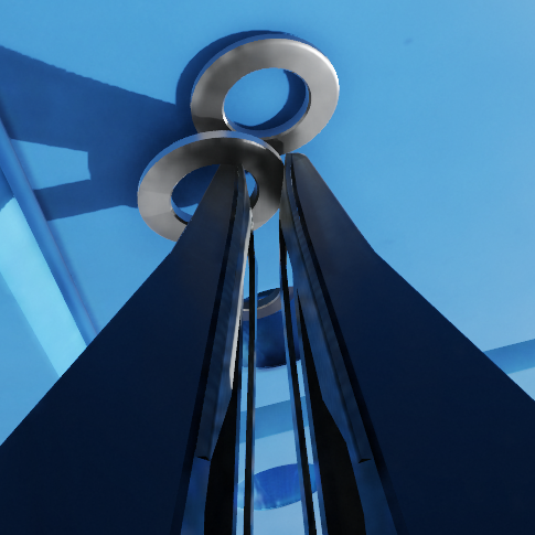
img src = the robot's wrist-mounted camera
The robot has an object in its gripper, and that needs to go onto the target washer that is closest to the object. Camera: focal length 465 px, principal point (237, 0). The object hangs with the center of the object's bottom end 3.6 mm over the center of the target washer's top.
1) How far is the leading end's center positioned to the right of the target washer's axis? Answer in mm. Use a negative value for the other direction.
-14.0

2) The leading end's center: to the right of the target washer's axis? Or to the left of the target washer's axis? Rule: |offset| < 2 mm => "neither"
Left

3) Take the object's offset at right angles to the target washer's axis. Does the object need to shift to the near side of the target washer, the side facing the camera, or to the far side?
near

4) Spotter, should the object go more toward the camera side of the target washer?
Yes

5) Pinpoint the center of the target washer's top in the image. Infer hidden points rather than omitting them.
(267, 105)

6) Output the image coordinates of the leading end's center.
(213, 186)

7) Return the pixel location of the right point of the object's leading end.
(284, 168)

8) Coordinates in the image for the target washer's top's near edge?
(256, 42)

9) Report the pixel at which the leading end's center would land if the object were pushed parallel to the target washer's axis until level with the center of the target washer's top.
(211, 172)

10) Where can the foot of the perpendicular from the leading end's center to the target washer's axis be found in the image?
(271, 117)

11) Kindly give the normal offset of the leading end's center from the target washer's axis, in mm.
20.0
